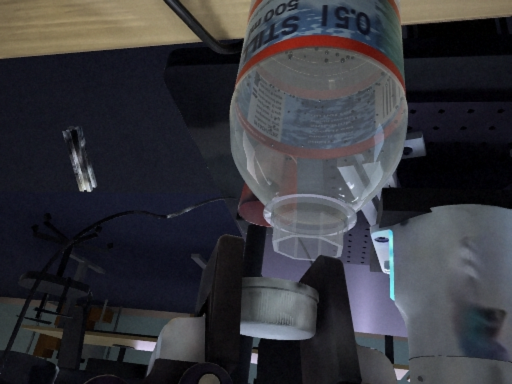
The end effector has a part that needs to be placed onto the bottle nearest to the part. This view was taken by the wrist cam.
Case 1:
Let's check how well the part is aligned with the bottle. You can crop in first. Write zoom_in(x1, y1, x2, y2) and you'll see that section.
zoom_in(170, 164, 390, 384)
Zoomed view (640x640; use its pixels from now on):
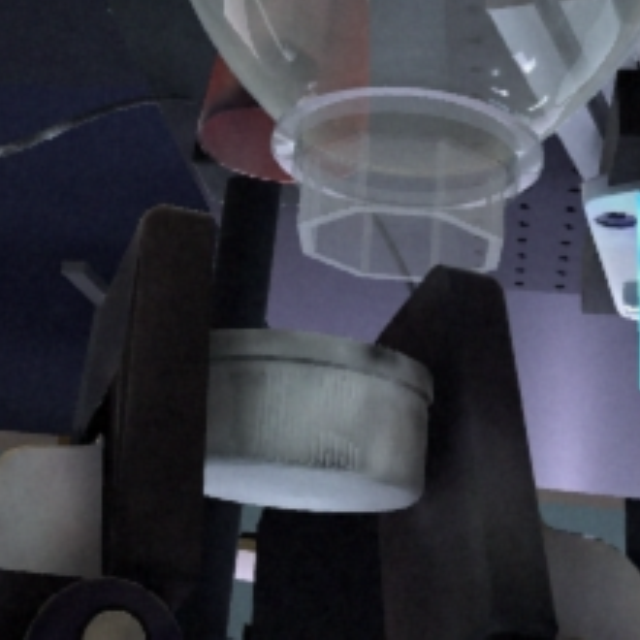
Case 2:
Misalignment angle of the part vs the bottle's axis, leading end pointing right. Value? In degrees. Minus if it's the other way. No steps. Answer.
-1
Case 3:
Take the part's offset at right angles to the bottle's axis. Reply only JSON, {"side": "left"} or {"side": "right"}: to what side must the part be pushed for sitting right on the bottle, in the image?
{"side": "right"}
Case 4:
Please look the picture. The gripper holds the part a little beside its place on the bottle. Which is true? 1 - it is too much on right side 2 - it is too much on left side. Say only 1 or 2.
2
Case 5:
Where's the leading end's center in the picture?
(295, 368)
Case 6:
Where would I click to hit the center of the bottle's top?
(398, 247)
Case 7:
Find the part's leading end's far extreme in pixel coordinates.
(297, 400)
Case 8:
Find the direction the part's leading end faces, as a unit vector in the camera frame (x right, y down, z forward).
[0.10, -0.88, 0.47]
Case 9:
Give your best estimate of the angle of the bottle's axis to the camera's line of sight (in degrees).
69
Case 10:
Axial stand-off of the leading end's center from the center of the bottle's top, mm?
14 mm
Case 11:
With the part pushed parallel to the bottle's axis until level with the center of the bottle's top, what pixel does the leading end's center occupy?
(309, 239)
